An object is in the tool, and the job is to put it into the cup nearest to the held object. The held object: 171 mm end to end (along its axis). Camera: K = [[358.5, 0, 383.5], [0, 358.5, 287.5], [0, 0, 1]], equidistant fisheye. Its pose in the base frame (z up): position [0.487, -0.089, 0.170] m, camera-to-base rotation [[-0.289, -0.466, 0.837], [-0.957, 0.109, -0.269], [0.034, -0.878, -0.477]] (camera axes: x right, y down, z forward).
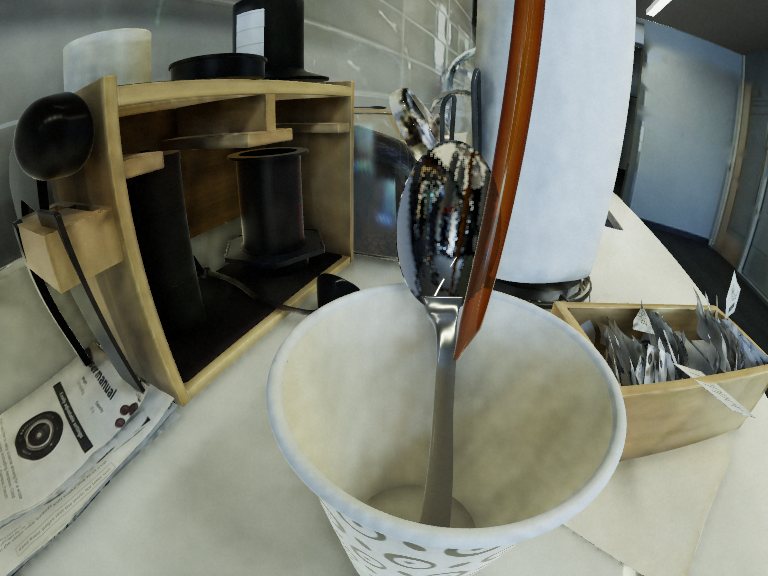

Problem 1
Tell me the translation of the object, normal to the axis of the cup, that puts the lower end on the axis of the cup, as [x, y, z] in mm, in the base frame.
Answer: [-0.2, 0.2, 0.0]

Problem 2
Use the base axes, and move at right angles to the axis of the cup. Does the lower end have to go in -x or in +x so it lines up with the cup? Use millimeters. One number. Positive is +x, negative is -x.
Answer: -0.2

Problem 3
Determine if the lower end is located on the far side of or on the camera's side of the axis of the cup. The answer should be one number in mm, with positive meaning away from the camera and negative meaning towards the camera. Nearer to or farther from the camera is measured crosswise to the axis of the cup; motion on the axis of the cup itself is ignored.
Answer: 0.3

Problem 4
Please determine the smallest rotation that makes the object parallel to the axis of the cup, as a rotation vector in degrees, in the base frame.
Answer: [-2, 3, 0]

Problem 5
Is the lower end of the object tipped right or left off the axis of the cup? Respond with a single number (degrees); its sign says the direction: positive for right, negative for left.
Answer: -3

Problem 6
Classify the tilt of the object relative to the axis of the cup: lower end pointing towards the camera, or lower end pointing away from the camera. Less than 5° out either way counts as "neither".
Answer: neither

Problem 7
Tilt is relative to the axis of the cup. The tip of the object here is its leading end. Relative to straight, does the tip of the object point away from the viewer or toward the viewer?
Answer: away

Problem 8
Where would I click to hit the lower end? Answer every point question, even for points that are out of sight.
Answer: (457, 358)

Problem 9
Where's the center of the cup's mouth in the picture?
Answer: (455, 365)

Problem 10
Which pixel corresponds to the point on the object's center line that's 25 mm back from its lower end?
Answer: (481, 264)

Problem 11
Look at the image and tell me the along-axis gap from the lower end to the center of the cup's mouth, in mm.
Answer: 2.0

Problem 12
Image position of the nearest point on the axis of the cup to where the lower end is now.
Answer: (457, 359)

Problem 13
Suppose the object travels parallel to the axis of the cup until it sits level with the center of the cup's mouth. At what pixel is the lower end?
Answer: (456, 364)
